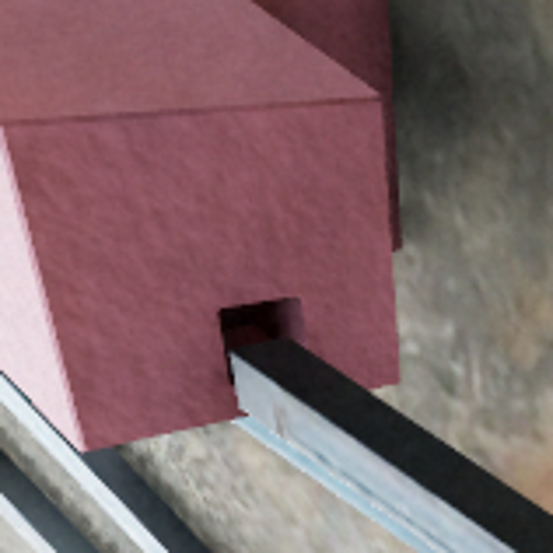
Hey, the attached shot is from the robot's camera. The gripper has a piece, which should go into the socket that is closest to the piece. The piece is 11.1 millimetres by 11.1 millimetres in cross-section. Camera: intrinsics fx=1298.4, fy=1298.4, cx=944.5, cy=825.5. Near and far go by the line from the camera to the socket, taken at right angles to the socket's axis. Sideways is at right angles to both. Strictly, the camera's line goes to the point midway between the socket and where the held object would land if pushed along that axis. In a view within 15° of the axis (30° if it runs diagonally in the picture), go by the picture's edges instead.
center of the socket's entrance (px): (265, 341)
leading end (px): (263, 371)
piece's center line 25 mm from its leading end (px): (352, 433)
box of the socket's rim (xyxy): [217, 295, 310, 388]
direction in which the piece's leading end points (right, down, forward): [-0.77, -0.53, 0.35]
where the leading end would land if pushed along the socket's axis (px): (242, 352)
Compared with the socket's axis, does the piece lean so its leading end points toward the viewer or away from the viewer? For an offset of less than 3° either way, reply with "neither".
neither
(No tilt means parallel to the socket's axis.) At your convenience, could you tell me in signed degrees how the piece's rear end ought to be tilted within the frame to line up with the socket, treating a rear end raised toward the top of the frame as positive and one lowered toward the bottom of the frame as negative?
-5.2°
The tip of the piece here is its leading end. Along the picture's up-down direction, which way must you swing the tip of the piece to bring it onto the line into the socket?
Upward
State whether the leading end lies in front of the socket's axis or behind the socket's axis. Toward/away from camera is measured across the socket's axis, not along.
in front
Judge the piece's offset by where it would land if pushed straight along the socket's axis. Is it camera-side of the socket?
Yes.
